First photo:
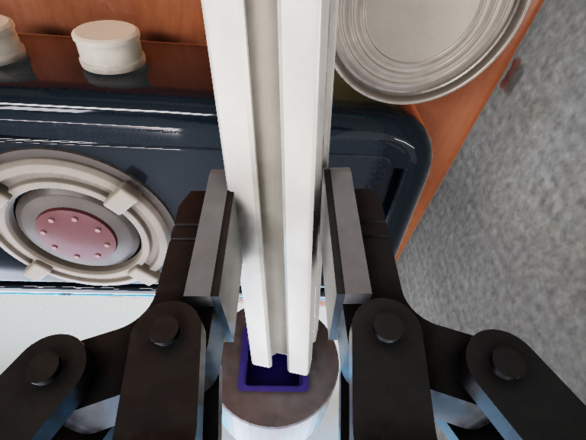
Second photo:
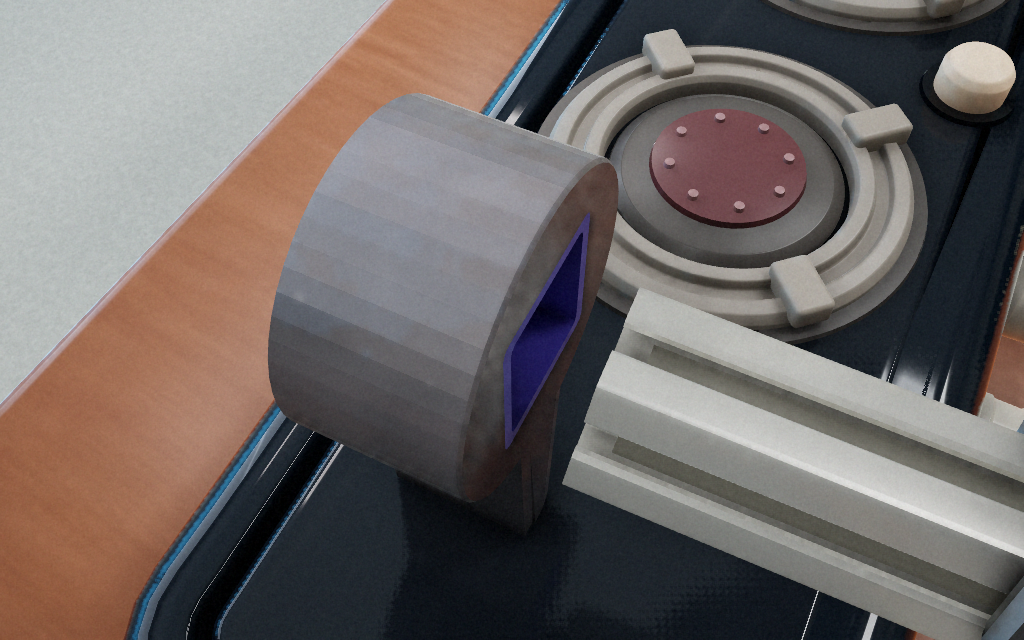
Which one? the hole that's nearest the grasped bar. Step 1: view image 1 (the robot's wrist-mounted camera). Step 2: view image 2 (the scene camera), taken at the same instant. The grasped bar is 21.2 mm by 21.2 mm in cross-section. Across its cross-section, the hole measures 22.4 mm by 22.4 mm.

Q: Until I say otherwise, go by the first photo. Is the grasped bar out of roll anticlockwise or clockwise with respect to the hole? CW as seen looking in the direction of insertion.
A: Clockwise
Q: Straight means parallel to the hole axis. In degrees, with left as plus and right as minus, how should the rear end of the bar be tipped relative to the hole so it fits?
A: -4°
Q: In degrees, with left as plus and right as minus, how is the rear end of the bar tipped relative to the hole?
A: +4°
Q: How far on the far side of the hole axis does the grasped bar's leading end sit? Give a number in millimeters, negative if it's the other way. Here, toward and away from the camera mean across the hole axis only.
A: 1
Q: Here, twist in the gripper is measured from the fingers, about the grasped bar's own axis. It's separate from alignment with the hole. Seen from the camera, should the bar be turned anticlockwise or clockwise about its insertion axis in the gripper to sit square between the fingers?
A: Anticlockwise
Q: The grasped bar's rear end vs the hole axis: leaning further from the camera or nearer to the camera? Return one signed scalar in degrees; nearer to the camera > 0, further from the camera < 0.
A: -5
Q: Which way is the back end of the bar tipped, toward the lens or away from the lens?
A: Away from the lens
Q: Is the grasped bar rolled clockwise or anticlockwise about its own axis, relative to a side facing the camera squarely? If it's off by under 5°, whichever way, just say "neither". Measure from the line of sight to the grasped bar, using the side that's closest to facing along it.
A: Clockwise
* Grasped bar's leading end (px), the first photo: (286, 344)
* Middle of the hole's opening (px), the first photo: (274, 356)
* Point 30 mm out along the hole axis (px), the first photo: (276, 316)
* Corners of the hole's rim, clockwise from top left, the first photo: (247, 330), (301, 331), (303, 386), (243, 385)
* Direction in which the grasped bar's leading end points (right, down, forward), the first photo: [0.01, 0.77, 0.63]
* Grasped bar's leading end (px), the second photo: (601, 385)
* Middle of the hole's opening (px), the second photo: (546, 334)
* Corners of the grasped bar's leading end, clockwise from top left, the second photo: (641, 283), (604, 384), (560, 487), (596, 386)
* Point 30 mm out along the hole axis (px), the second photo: (750, 417)
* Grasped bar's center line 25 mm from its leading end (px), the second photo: (776, 455)
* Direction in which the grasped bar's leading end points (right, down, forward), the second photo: [-0.92, -0.36, 0.14]
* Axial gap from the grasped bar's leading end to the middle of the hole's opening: 10 mm
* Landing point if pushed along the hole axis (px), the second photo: (533, 357)
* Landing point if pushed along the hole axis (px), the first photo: (284, 356)
